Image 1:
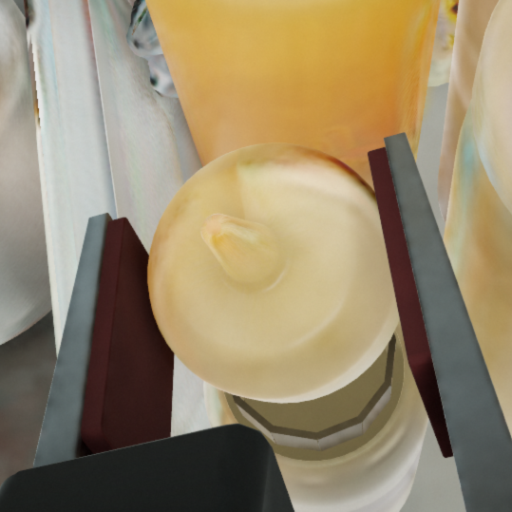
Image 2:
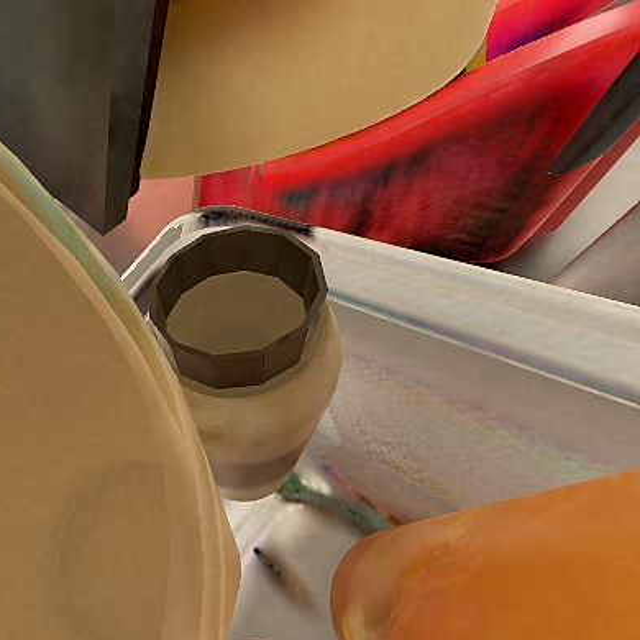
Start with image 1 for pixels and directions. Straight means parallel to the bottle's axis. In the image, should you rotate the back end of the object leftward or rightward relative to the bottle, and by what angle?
Rightward, 10.7°
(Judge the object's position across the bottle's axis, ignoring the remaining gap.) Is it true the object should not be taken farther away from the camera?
Yes
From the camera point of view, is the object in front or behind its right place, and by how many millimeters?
Behind, 3.1 mm
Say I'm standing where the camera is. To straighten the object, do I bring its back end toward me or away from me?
Away
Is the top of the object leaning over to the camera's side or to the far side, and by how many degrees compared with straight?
To the camera's side, 7.3 degrees.
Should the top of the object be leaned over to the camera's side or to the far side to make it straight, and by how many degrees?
To the far side, 7.3 degrees.
